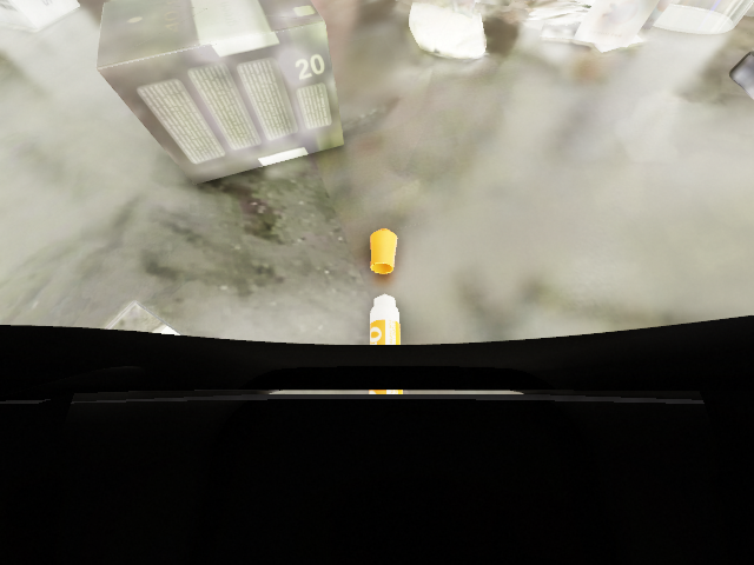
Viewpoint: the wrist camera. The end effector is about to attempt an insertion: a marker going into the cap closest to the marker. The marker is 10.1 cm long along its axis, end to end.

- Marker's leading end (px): (384, 294)
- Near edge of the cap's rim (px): (382, 263)
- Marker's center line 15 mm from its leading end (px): (384, 317)
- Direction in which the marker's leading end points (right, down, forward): [0.00, -0.86, 0.50]
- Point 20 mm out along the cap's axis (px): (380, 296)
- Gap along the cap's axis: 1.96 cm
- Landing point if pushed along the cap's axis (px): (385, 266)
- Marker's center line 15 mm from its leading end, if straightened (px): (383, 317)
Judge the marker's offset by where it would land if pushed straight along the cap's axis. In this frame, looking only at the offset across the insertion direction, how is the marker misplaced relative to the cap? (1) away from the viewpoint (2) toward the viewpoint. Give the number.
2
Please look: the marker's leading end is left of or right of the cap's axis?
Right
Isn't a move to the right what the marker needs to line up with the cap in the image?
No
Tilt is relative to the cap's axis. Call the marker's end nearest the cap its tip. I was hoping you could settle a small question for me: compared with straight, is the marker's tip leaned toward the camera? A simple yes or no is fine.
No
